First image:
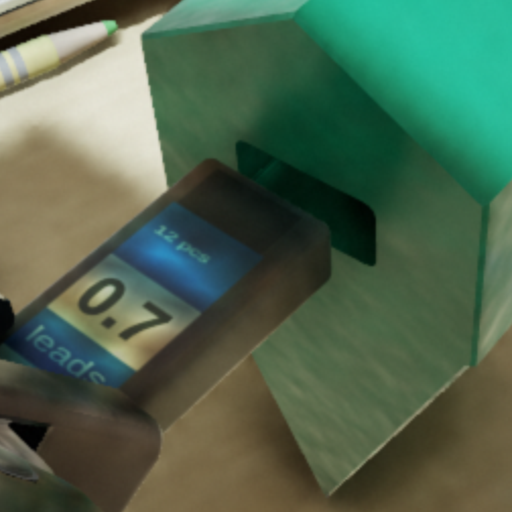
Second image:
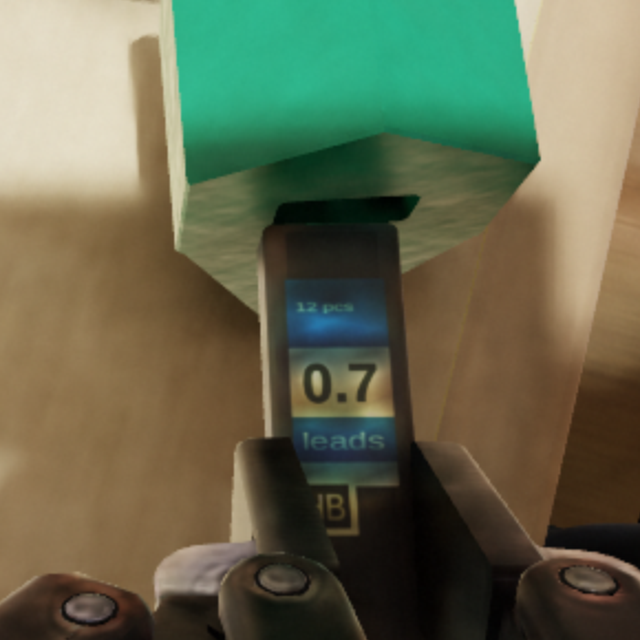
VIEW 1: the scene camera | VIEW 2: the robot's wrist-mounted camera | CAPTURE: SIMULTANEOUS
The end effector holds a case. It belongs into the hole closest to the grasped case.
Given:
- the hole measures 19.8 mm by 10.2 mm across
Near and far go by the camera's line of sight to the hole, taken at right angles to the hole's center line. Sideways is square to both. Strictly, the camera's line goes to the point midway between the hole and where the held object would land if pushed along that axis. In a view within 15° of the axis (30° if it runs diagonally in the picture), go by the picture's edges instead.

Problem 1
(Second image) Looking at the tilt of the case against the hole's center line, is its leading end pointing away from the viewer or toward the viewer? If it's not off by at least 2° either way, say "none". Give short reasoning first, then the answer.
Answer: If it were straight, the case would be seen about 70° from end-on
It's seen about 69° from end-on
Its rear end leans 70 - 69 = 1° toward the viewer, so its leading end points away from the viewer
Final answer: none
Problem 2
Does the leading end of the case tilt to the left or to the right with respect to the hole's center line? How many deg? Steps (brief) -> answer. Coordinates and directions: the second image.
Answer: Leading end at (325, 232)
30 mm back along its center line: (338, 439)
If it were straight, that would be at (348, 439)
The difference has a component of 9.8 px to the left
At about 7.54 px/mm, that's 9.8 / 7.54 = 1.3 mm
Its rear end leans asin(1.3 / 30) = 2° that way, so its leading end points to the right
Final answer: 2° right
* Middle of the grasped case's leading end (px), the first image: (272, 213)
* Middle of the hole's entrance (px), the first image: (305, 203)
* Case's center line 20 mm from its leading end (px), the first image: (150, 320)
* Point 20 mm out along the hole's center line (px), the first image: (190, 315)
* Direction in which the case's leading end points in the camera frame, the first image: [0.67, -0.60, 0.44]
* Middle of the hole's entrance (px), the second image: (344, 212)
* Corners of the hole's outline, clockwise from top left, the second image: (279, 202), (423, 194), (406, 220), (270, 228)
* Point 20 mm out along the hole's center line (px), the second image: (360, 347)
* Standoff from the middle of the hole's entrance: 2.5 mm
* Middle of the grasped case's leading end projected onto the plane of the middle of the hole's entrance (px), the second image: (323, 216)
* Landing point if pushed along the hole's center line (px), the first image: (286, 200)
